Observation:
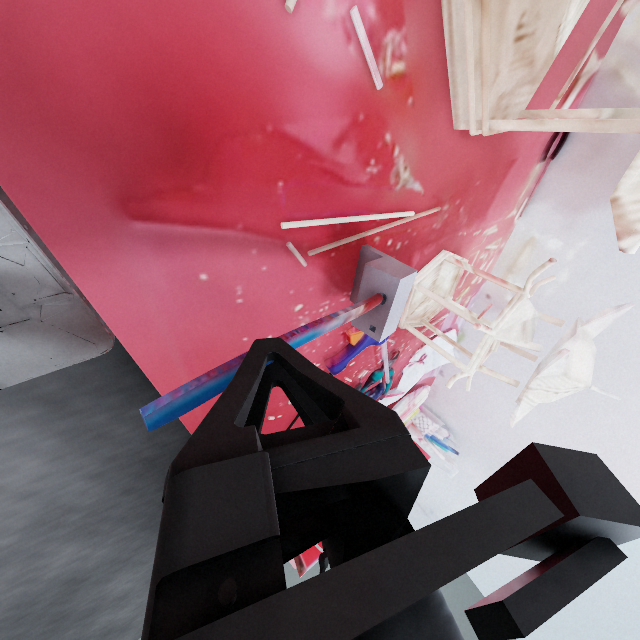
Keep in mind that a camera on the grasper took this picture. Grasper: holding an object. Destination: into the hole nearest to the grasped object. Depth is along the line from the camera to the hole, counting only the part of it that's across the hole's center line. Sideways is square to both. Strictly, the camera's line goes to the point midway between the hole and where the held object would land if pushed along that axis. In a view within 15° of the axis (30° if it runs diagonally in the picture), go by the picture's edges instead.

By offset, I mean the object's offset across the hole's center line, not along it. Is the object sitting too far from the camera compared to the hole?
Yes
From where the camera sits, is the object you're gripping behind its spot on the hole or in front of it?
Behind
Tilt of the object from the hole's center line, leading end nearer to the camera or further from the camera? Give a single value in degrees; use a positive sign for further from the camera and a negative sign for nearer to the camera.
+4.7
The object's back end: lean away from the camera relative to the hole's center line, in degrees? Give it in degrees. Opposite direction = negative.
-4.7
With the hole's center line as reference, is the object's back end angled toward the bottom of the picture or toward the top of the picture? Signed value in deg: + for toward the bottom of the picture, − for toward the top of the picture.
-0.5
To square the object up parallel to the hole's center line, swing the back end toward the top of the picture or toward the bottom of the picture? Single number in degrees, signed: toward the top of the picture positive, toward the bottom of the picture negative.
-0.5
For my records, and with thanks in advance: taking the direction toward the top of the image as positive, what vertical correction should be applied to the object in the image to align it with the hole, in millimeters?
-1.6 mm
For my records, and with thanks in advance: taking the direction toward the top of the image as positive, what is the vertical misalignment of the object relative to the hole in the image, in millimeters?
+1.6 mm
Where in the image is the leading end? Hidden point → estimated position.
(378,298)
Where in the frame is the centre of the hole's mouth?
(381,298)
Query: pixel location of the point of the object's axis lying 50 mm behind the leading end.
(346,315)
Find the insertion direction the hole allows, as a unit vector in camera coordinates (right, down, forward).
[0.70, -0.35, 0.62]
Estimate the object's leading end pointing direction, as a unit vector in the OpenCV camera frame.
[0.66, -0.32, 0.68]
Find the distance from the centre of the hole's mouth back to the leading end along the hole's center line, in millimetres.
0.2 mm
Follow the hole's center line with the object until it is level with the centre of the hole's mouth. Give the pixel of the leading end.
(378,298)
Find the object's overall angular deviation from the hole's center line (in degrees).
4.8°
